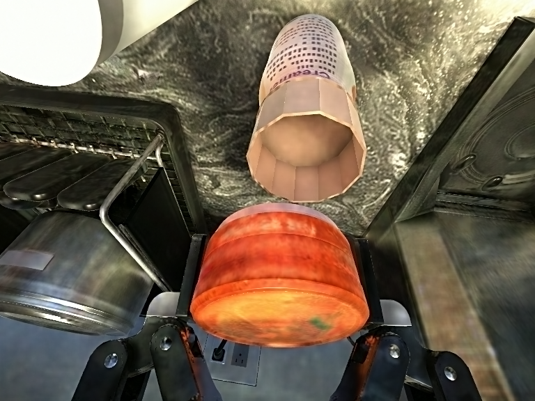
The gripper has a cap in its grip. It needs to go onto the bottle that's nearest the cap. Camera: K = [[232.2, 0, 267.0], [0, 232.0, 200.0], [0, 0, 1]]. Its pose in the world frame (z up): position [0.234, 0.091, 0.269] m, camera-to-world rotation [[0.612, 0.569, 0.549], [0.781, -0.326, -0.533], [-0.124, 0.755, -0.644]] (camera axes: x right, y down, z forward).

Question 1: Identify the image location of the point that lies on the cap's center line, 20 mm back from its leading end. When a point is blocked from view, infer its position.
(277,282)
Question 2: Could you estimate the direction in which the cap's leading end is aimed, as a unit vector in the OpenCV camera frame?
[0.03, -0.71, 0.71]
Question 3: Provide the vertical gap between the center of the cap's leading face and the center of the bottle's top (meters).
0.0391
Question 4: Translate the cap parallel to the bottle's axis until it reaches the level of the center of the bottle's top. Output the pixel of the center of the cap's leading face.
(283,192)
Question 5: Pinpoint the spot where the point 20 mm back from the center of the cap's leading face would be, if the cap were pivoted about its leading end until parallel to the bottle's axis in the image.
(273,283)
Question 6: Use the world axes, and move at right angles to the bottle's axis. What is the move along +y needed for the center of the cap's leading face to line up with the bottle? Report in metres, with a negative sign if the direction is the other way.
0.0225
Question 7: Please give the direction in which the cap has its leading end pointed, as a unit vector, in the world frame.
[0.00, -0.12, -0.99]
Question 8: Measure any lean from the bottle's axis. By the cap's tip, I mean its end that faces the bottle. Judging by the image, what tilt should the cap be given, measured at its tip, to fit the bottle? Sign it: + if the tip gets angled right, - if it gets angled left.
6°
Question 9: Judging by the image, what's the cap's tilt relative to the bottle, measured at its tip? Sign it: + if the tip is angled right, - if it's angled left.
-6°
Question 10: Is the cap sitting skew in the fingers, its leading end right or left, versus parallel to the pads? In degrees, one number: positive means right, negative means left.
0
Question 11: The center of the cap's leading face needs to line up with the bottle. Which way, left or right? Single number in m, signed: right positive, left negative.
0.0108
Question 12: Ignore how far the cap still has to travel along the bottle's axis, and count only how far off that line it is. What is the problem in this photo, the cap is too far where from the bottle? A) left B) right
A
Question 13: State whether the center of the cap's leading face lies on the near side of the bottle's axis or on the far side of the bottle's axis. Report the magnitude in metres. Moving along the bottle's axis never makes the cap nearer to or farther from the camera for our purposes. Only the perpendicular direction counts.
0.0232 m to the far side
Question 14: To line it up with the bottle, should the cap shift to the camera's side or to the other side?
the camera's side
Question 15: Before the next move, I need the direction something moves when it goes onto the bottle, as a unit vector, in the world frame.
[0.00, 0.00, -1.00]
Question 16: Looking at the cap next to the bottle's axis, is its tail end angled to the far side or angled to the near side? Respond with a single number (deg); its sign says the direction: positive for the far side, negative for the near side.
-4
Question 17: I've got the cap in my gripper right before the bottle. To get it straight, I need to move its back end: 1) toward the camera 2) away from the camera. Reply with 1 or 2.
2
